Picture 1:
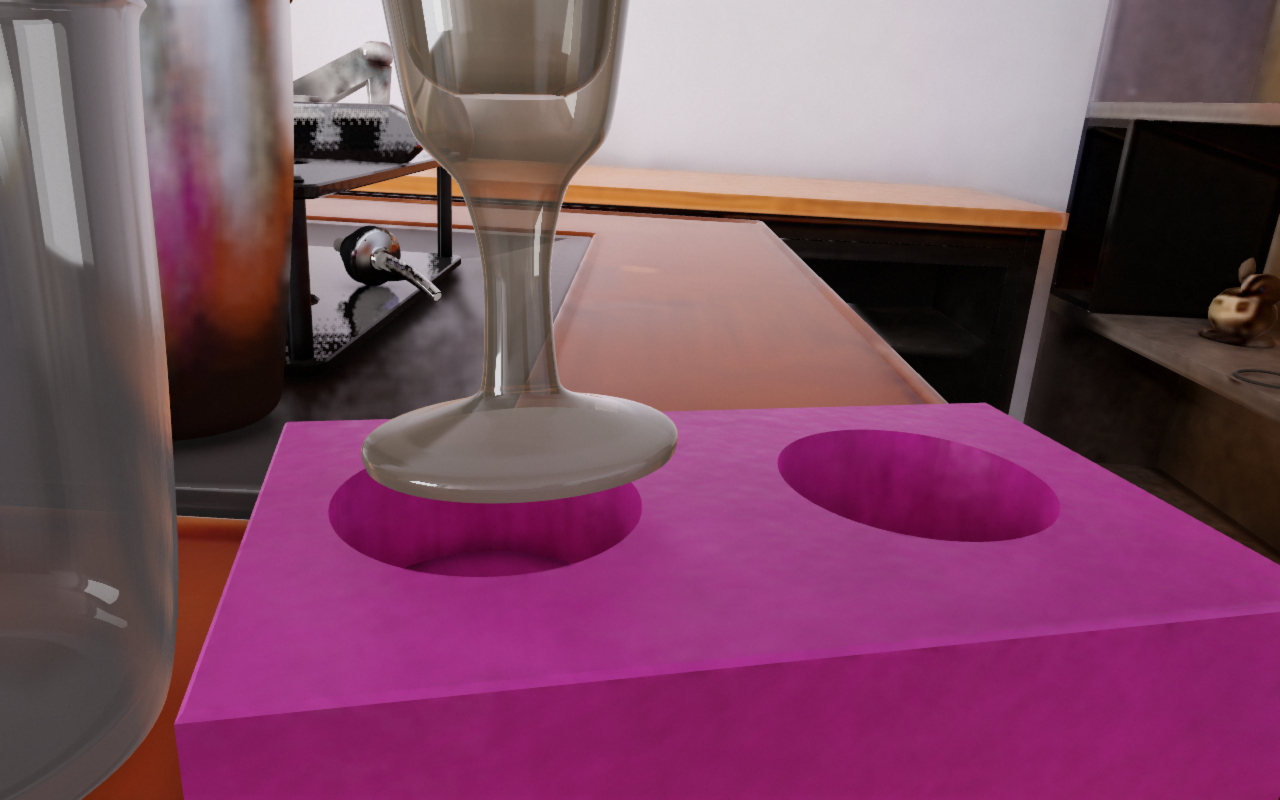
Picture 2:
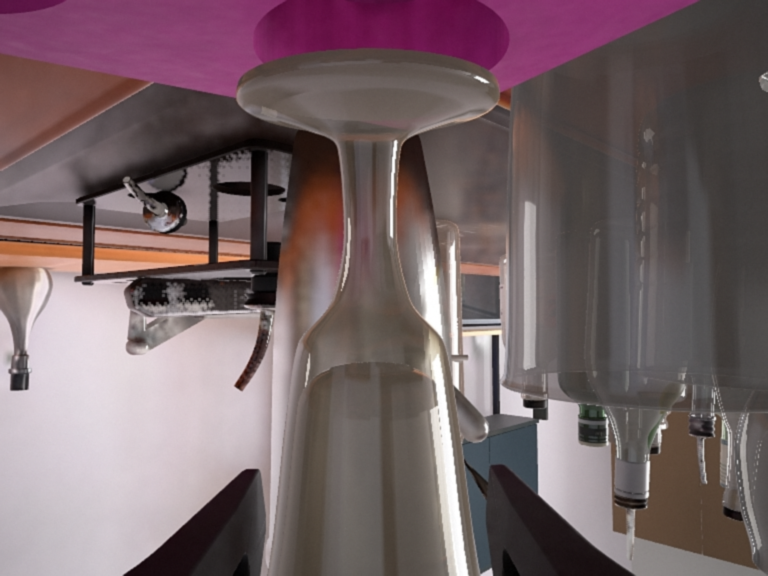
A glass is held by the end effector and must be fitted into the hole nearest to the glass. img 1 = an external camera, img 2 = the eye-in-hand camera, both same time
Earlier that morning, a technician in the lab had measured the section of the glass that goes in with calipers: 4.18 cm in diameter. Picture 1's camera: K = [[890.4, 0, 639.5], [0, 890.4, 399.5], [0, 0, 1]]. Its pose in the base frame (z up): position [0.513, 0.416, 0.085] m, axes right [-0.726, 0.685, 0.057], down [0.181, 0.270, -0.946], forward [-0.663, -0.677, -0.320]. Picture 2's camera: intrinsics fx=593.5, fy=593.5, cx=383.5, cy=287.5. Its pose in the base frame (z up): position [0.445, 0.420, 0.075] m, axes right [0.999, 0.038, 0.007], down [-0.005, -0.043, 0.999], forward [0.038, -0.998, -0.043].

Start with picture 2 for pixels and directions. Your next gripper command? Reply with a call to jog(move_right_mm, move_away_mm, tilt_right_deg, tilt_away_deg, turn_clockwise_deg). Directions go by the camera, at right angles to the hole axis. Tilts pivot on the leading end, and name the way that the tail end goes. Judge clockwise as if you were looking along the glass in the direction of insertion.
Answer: jog(2.1, 4.6, 0, -6, 0)
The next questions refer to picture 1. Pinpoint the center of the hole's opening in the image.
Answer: (489, 498)
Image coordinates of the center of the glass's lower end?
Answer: (523, 447)
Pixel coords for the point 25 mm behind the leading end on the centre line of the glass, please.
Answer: (513, 261)
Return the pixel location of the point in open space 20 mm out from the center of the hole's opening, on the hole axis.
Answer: (490, 361)
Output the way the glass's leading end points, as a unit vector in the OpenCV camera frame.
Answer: [0.02, 0.97, 0.26]
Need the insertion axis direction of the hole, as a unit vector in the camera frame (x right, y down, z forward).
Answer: [-0.06, 0.95, 0.32]
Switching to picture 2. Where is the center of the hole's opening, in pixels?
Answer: (381, 51)
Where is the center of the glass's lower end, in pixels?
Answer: (368, 92)
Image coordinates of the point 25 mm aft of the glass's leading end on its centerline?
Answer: (370, 247)
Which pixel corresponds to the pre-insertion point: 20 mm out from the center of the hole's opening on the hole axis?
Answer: (381, 168)
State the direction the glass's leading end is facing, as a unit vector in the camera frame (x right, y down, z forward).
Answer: [-0.01, -1.00, -0.06]
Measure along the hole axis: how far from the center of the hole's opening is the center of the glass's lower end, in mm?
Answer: 8.7 mm
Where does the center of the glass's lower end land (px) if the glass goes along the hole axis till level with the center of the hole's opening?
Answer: (368, 39)
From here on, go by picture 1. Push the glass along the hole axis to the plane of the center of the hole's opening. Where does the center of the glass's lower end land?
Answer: (522, 506)
